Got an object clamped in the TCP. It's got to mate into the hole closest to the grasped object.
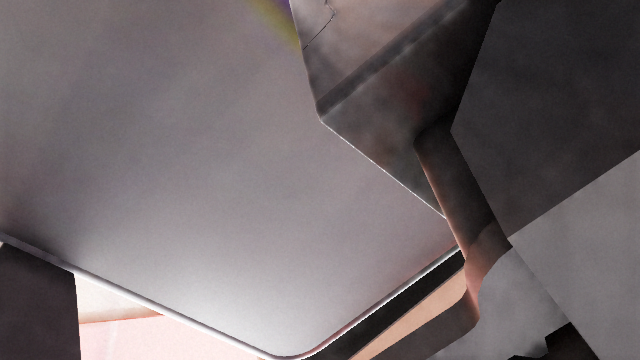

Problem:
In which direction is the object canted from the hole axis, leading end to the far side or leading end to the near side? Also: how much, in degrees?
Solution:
Near side, 3 degrees

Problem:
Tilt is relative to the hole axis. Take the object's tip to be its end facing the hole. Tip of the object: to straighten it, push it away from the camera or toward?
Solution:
Away

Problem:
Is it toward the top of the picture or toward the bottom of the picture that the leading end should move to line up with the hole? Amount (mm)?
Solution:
0.0 mm

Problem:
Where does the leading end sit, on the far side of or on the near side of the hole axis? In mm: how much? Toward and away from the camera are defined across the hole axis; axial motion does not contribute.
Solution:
Far side, 0.1 mm

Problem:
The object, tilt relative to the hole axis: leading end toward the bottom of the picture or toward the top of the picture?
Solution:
Down

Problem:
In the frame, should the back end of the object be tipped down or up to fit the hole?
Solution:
down

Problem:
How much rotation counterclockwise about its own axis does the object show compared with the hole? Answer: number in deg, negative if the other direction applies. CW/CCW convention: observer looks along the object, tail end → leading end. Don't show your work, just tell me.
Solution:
-3

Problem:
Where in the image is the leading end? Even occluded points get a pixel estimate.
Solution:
[399, 277]

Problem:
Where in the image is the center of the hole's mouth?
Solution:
[410, 283]

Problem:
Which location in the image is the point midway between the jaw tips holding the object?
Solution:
[166, 104]

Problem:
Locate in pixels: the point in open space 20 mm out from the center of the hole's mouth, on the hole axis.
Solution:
[363, 258]

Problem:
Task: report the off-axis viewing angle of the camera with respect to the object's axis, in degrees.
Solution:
43 degrees

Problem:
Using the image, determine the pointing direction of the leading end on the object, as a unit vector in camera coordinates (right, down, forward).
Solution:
[0.65, 0.45, 0.61]

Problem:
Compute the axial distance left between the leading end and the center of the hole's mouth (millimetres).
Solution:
4.6 mm

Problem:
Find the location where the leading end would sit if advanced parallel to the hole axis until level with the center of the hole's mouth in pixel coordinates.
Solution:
[410, 282]
